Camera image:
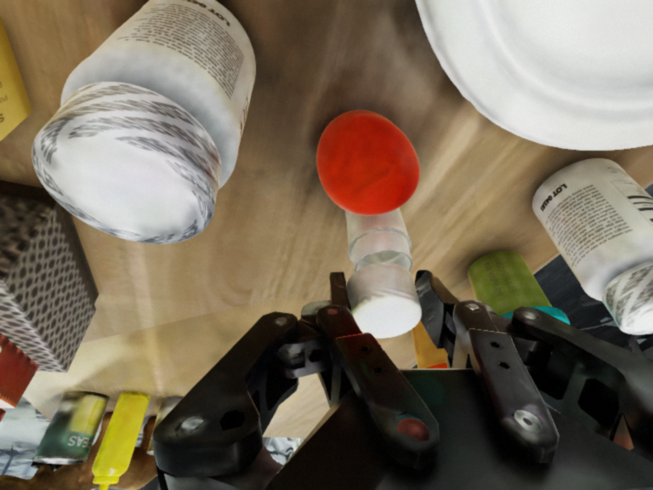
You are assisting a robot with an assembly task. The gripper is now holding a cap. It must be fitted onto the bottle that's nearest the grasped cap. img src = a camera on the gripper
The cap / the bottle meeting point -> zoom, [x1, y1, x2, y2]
[300, 220, 440, 360]
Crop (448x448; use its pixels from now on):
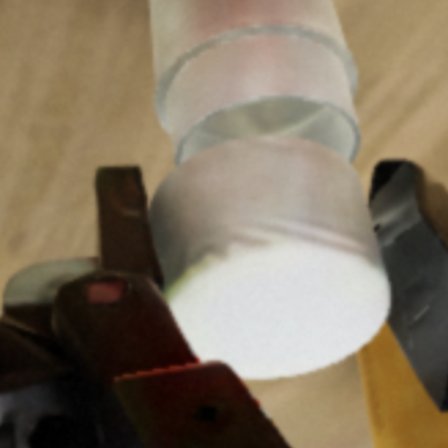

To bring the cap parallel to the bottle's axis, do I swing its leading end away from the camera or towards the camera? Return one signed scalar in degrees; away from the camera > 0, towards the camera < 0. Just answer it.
-6

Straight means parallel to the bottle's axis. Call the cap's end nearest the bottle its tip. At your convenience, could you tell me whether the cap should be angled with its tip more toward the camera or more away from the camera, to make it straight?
Toward
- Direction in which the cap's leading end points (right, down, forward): [-0.04, -0.68, 0.73]
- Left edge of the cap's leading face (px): (148, 228)
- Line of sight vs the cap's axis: 51 degrees
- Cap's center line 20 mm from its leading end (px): (277, 320)
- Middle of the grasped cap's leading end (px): (254, 210)
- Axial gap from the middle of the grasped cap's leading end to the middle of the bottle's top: 9.7 mm
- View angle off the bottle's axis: 54 degrees
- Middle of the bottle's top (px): (267, 155)

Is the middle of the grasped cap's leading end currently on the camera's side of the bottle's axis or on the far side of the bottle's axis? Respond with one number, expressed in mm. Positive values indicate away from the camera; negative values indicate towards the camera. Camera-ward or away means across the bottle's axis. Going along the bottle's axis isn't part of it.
0.2

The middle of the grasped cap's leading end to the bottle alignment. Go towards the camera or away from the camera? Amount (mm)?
Towards, 0.2 mm
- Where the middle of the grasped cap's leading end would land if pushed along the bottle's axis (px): (246, 159)
